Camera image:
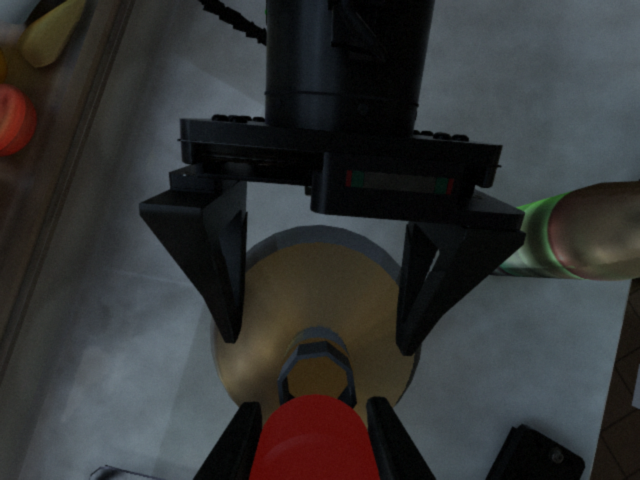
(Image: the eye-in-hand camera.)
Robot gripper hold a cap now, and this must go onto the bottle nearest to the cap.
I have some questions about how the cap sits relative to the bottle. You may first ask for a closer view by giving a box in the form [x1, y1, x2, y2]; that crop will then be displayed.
[220, 290, 410, 480]
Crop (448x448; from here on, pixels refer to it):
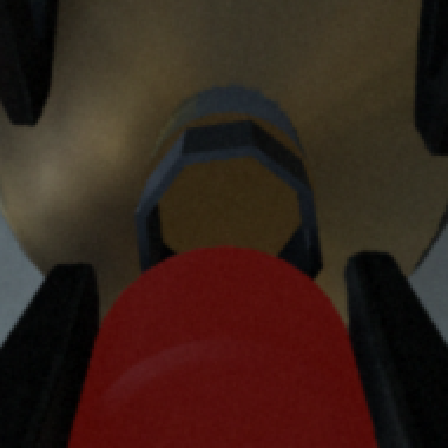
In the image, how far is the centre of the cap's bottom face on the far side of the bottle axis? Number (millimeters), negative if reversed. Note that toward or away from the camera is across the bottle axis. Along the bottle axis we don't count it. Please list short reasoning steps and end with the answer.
Leading end at (222, 368), bottle at (229, 242)
Gap along the axis ≈ 10.8 mm
Pushed straight on, it lands at (222, 325)
Its miss has a component of 83.4 px away from the camera
Scale that way ≈ 7.6 px/mm
Offset = 83.4 / 7.6 = 11.0 mm
=> +11.0
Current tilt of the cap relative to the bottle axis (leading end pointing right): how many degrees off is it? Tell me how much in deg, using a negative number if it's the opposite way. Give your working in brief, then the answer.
Leading end at (222, 368)
10 mm back along its center line: (222, 426)
If it were straight, that would be at (222, 417)
The difference has a component of 0.3 px right
At about 9.14 px/mm, that's 0.3 / 9.14 = 0.0 mm
Its back end leans asin(0.0 / 10) = 0° that way
=> 0
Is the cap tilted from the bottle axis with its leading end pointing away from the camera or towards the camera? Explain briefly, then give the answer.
Leading end at (222, 368)
10 mm back along its center line: (222, 426)
If it were straight, that would be at (222, 417)
The difference has a component of 9.1 px away from the camera
At about 9.61 px/mm, that's 9.1 / 9.61 = 0.9 mm
Its back end leans asin(0.9 / 10) = 5° that way, so its leading end points towards the camera
=> Towards
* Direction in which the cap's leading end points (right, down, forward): [-0.02, -0.01, 1.00]
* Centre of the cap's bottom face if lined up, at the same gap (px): (229, 275)
